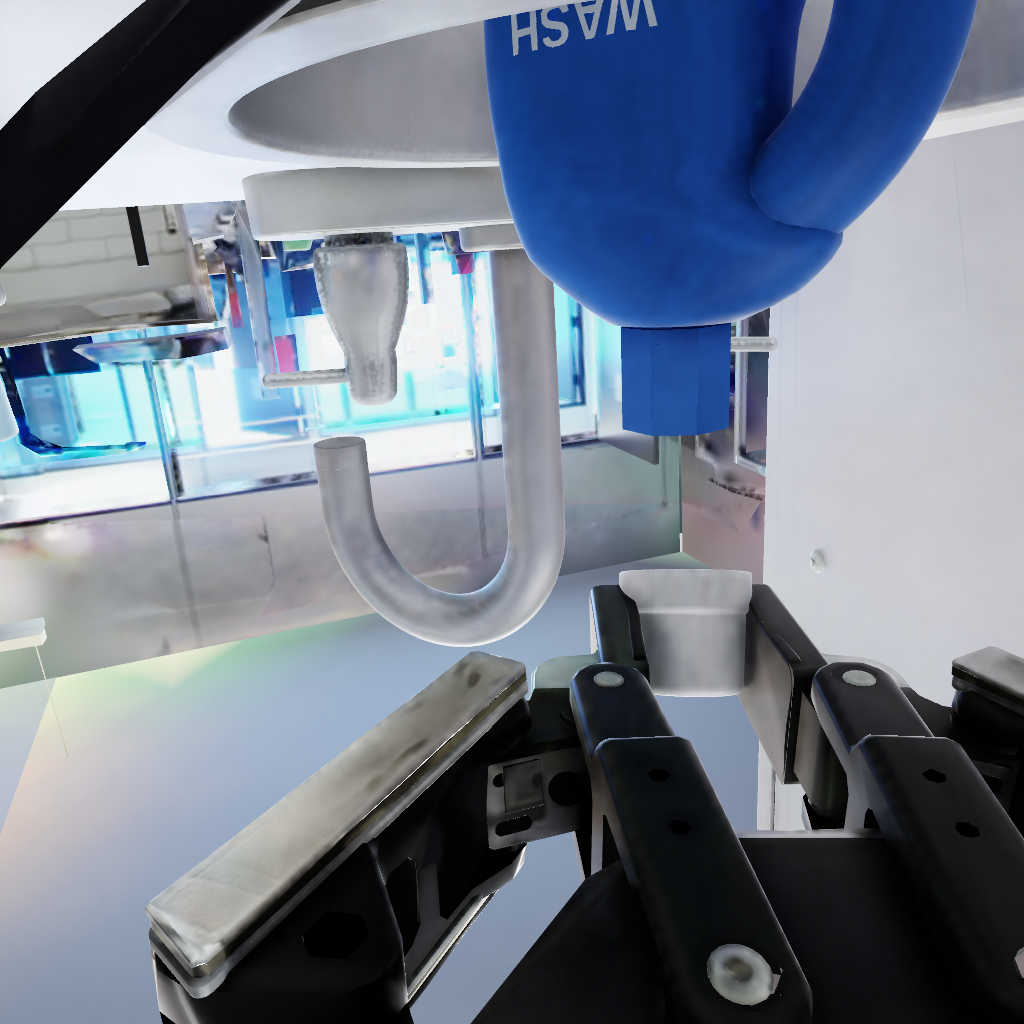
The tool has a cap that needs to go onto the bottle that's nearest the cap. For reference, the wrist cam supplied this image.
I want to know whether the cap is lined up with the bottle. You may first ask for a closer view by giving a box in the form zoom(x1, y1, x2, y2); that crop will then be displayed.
zoom(430, 350, 860, 780)
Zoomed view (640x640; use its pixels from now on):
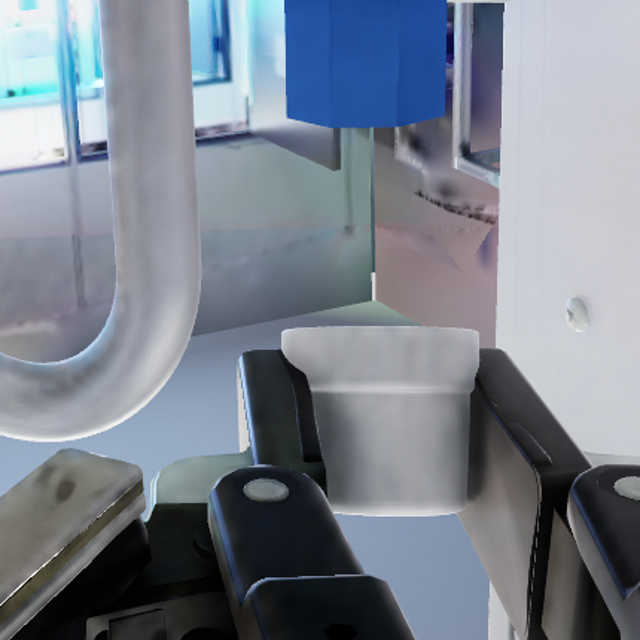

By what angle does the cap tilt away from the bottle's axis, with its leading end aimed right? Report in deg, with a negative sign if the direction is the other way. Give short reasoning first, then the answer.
Leading end at (378, 330)
20 mm back along its center line: (380, 485)
If it were straight, that would be at (379, 467)
The difference has a component of 0.9 px right
At about 7.67 px/mm, that's 0.9 / 7.67 = 0.1 mm
Its back end leans asin(0.1 / 20) = 0° that way
Answer: 0

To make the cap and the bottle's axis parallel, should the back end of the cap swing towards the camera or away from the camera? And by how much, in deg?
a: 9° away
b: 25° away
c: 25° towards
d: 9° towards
b

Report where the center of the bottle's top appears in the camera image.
(365, 110)

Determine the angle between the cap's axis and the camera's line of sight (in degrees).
87

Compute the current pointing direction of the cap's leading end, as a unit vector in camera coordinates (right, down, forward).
[0.01, -0.99, 0.12]

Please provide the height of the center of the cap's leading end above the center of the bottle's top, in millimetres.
29.8

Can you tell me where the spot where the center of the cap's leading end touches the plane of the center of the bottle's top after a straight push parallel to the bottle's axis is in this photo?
(377, 108)
